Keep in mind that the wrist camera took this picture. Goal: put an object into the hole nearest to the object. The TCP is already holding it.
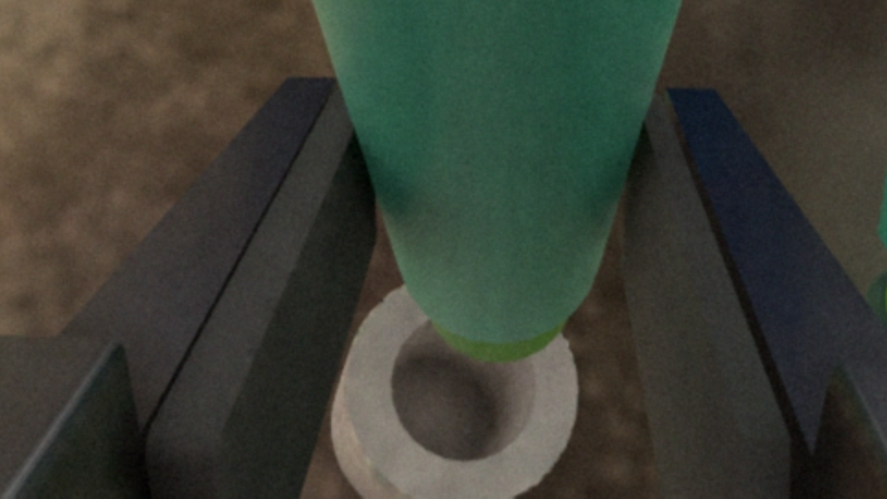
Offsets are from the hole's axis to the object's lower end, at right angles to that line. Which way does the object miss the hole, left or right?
left

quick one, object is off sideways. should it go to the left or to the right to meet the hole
to the right

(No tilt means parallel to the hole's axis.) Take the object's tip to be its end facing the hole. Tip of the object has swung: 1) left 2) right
2

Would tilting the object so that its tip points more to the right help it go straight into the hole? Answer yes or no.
no

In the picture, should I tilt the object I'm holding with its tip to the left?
Yes

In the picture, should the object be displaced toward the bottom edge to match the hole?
Yes

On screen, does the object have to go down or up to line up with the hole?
Down

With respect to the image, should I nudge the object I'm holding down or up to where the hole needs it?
down
